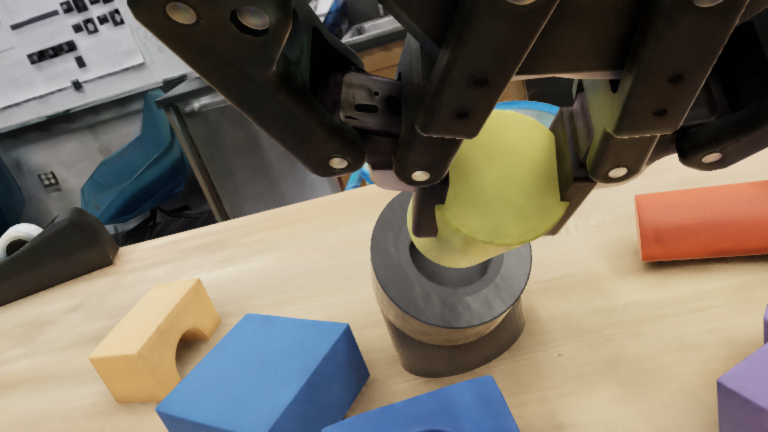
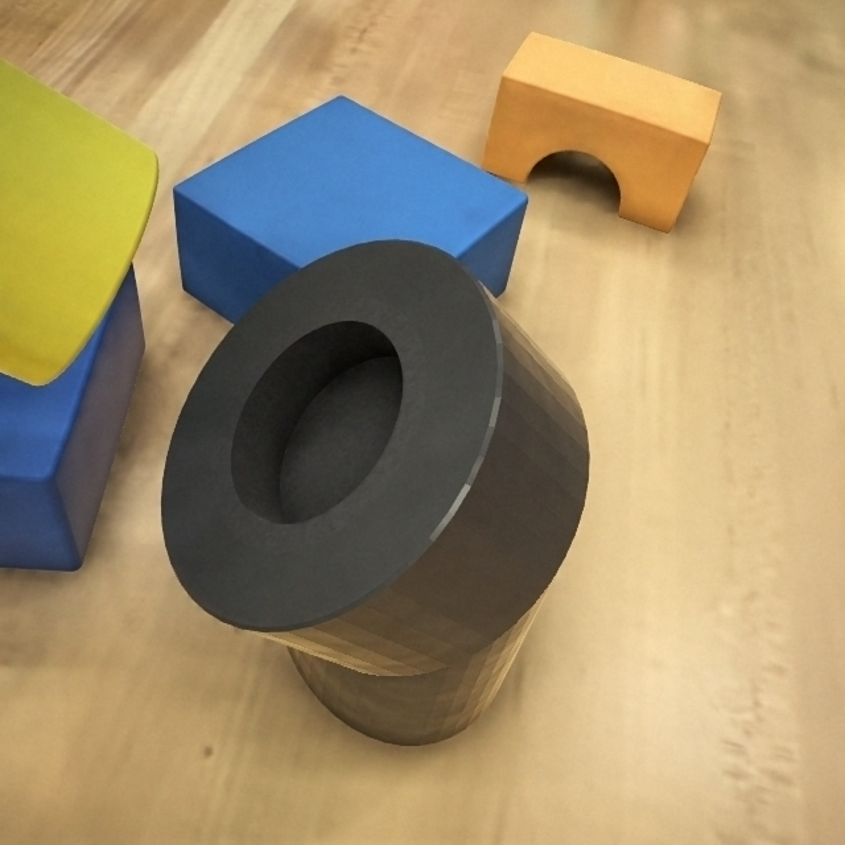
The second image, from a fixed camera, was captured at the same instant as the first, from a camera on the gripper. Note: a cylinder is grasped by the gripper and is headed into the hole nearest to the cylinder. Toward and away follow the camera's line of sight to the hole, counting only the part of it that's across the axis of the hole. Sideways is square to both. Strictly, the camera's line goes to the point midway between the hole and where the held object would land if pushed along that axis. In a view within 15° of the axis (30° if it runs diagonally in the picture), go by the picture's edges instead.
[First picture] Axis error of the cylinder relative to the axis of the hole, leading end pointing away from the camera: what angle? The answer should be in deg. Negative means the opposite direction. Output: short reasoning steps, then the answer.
Leading end at [455, 220]
50 mm back along its center line: [480, 193]
If it were straight, that would be at [476, 154]
The difference has a component of 33.0 px towards the camera
At about 2.77 px/mm, that's 33.0 / 2.77 = 11.9 mm
Its rear end leans asin(11.9 / 50) = 14° that way, so its leading end points away from the camera
Answer: 14

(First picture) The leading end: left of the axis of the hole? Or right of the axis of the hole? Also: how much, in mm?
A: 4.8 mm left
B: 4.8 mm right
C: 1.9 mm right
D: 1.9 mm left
D

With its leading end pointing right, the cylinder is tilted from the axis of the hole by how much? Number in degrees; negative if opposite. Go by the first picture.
-6

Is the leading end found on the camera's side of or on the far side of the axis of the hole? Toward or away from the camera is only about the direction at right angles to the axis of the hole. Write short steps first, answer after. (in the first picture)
The first picture: leading end at [455, 220], hole at [451, 248]
The second picture: leading end at [94, 267], hole at [312, 418]
Let g be the gap along the axis, d the offset away from the first picture's camera, and s the offset to the right in the first picture
s ≈ -1.9 mm
In the first picture it looks 11.0 mm out along the axis: 0.39 g + 0.92 d + 0.01 s = 11.0
In the second picture it looks 39.0 mm out along the axis: 0.75 g - 0.65 d - 0.12 s = 39.0
Solving: g = 45.4 mm, d = -7.3 mm
Answer: camera's side
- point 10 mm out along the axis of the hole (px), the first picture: [453, 240]
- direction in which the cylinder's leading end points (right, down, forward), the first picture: [-0.03, 0.18, 0.98]
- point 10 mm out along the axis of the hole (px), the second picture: [275, 393]
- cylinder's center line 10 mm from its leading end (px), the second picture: [27, 234]
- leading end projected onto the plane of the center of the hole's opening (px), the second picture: [291, 401]
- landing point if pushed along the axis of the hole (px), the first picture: [443, 260]

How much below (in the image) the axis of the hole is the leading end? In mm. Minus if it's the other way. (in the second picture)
-0.5
